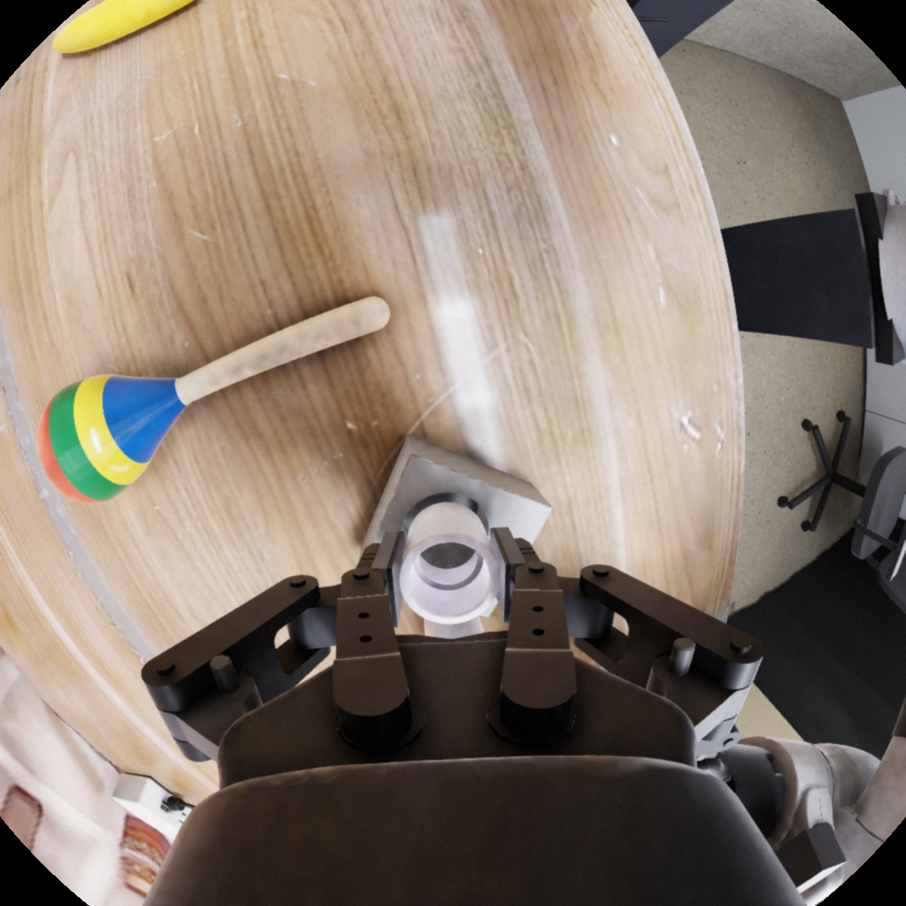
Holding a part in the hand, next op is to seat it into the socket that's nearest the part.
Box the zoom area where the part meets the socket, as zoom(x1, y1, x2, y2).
zoom(350, 470, 530, 650)
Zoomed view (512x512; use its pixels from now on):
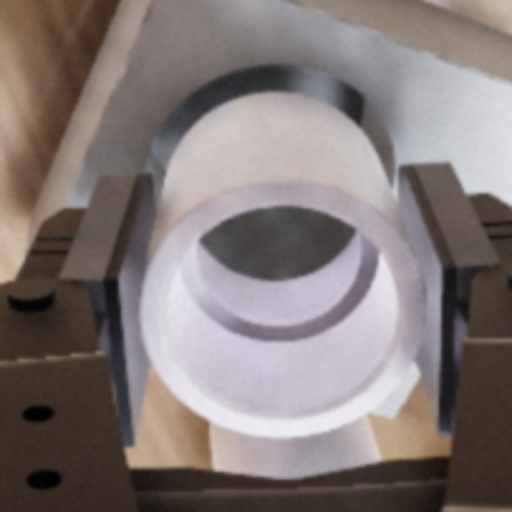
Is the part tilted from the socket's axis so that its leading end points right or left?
Right
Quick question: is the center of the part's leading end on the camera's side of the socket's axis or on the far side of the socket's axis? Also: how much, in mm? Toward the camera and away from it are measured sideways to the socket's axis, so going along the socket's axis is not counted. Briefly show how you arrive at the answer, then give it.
Leading end at [275, 197], socket at [271, 179]
Gap along the axis ≈ 5.5 mm
Pushed straight in, it lands at [270, 180]
Its miss has a component of 0.3 px away from the camera
Scale that way ≈ 5.49 px/mm
Offset = 0.3 / 5.49 = 0.1 mm
Final answer: 0.1 mm to the far side
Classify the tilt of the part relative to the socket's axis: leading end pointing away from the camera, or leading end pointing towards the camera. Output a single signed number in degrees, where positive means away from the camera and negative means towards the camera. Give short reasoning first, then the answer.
Leading end at [275, 197]
30 mm back along its center line: [280, 272]
If it were straight, that would be at [303, 308]
The difference has a component of 38.4 px towards the camera
At about 6.25 px/mm, that's 38.4 / 6.25 = 6.1 mm
Its rear end leans asin(6.1 / 30) = 12° that way, so its leading end points away from the camera
Final answer: 12
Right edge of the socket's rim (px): [393, 148]
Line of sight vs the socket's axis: 30 deg
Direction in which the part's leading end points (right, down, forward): [-0.04, -0.11, 0.99]
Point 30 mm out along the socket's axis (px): [298, 285]
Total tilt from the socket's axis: 12 deg
